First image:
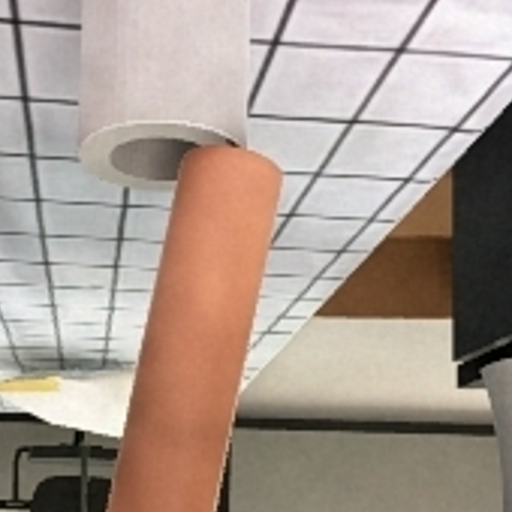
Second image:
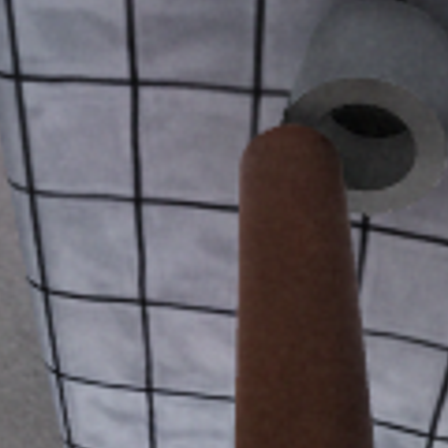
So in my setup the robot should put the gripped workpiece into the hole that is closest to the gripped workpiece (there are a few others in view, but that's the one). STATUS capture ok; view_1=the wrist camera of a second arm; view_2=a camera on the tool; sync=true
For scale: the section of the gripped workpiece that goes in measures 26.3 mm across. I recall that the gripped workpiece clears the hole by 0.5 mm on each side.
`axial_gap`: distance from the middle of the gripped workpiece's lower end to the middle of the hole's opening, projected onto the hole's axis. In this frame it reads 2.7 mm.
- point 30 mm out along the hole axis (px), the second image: [349, 212]
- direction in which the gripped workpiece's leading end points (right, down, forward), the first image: [0.20, -0.98, 0.07]
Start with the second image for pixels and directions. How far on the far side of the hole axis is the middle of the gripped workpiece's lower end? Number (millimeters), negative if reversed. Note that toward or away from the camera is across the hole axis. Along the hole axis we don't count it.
8.2
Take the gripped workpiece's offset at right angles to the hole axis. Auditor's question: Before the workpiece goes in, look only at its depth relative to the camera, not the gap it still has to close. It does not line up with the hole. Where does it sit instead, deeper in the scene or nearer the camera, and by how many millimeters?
Deeper in the scene, 8.2 mm
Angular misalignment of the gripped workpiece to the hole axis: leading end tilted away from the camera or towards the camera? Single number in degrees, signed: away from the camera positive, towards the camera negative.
3.0
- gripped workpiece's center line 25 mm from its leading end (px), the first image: [213, 260]
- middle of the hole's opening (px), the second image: [362, 148]
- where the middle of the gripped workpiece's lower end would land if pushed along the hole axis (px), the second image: [292, 158]
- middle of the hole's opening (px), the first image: [161, 160]
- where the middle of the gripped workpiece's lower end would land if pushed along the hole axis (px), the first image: [233, 154]
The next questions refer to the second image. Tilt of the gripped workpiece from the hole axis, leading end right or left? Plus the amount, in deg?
9.5° left
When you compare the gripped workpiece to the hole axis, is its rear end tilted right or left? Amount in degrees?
9.5° right
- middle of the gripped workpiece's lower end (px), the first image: [233, 165]
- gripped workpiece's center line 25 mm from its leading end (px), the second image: [292, 215]
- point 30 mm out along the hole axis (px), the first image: [158, 274]
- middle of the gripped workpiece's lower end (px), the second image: [290, 163]
